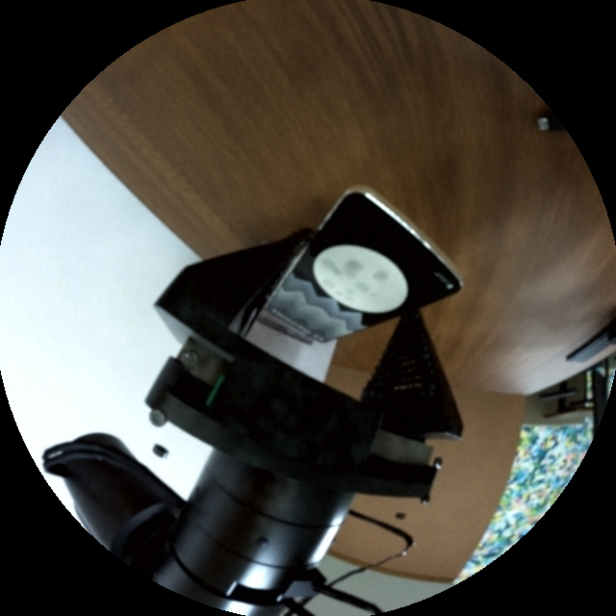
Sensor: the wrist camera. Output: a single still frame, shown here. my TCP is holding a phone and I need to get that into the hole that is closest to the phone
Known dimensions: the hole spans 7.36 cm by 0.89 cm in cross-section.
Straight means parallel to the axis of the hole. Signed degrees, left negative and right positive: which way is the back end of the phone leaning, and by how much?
+2°
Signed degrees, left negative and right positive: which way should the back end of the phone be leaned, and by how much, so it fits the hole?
-2°
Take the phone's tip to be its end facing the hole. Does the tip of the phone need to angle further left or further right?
Further right
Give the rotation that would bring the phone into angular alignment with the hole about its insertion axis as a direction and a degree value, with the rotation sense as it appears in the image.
anticlockwise 6 deg
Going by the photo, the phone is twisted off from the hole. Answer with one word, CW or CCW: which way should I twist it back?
CCW
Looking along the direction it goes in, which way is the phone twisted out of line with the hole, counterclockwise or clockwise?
It's twisted 6° clockwise out of line.
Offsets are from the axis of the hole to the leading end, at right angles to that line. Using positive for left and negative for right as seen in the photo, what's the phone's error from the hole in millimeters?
-2 mm
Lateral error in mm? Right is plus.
2 mm
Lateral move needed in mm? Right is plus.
-2 mm
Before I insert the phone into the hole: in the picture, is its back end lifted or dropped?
Lifted
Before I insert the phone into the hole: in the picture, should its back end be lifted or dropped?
Dropped
